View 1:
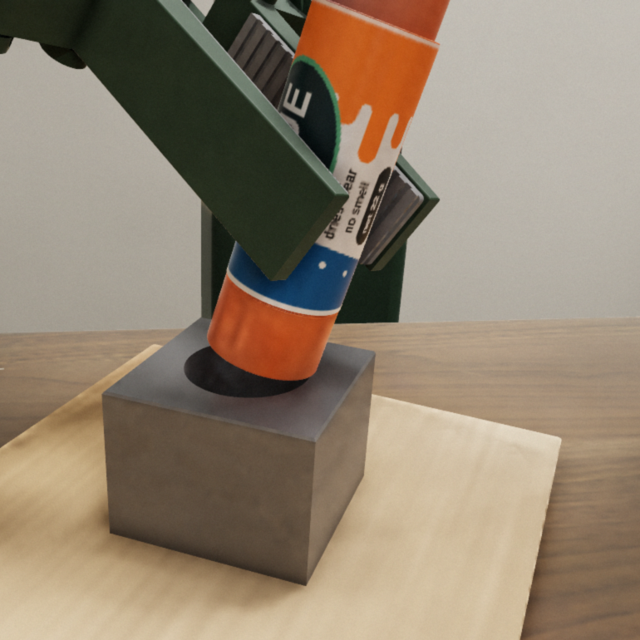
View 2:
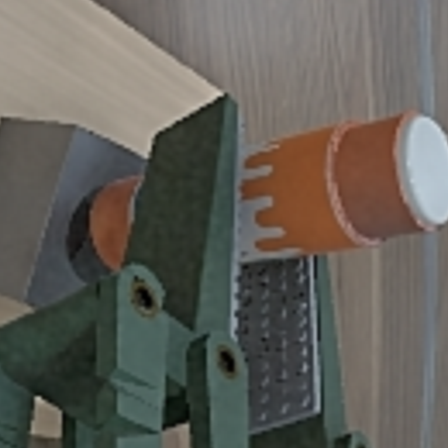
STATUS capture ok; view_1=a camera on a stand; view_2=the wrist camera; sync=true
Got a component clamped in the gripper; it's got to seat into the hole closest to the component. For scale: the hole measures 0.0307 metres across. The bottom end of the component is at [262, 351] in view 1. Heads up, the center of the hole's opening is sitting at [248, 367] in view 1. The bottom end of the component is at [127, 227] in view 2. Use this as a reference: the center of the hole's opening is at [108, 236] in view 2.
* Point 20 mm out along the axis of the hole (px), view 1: [250, 290]
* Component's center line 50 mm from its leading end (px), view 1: [332, 151]
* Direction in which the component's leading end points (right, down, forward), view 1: [-0.34, 0.87, 0.35]
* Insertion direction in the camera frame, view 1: [-0.08, 0.91, 0.40]
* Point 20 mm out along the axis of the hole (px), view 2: [158, 249]
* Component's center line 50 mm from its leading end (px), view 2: [265, 202]
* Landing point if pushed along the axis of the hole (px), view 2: [114, 224]
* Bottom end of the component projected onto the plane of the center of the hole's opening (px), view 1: [261, 371]

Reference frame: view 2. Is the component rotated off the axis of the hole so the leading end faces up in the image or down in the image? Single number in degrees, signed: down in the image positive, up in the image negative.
15

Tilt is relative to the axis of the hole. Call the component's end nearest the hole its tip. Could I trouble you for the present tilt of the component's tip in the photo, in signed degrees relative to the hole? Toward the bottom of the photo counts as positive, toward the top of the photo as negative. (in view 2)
+15°

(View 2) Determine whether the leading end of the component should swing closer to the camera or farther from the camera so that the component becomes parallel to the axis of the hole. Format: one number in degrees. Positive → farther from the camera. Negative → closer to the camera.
-5

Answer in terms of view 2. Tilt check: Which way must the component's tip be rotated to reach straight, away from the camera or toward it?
The tip must be rotated 5° toward the camera.

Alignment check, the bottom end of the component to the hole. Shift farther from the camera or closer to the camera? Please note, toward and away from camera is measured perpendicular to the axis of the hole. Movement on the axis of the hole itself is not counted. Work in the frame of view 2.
Closer

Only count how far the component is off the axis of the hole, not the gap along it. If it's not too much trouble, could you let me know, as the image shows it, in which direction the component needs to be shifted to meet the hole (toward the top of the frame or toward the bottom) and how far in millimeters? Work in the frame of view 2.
Toward the bottom of the frame, 3.8 mm

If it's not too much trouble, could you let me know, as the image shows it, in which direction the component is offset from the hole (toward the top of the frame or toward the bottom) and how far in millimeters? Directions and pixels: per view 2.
Toward the top of the frame, 3.8 mm

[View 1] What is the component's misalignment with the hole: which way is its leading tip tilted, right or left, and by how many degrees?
Left, 16 degrees

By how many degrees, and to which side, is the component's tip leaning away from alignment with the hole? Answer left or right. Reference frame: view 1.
16 degrees, left
